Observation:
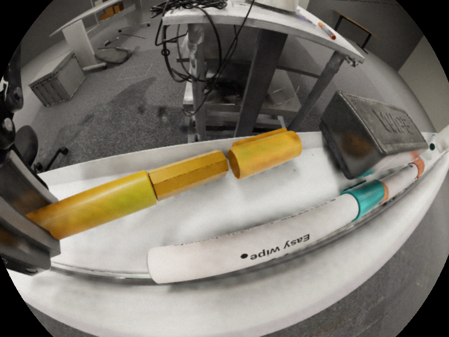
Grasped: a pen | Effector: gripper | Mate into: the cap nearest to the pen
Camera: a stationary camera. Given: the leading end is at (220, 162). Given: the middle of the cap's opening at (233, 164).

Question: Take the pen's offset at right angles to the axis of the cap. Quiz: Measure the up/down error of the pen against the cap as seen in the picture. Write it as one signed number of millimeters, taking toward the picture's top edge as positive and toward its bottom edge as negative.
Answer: +2.9 mm
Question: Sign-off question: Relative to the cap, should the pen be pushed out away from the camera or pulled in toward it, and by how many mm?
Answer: In toward the camera, 4.1 mm
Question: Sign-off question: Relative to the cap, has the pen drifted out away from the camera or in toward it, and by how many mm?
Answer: Out away from the camera, 4.1 mm
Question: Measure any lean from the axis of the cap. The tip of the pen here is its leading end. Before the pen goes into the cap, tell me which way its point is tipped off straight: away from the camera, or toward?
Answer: Away
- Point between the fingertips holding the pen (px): (47, 231)
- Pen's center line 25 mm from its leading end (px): (174, 178)
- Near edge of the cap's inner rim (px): (238, 163)
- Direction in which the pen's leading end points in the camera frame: [0.82, -0.30, 0.49]
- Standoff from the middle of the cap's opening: 5.1 mm
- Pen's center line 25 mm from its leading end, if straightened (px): (173, 178)
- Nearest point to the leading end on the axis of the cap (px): (224, 167)
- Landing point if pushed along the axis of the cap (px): (230, 159)
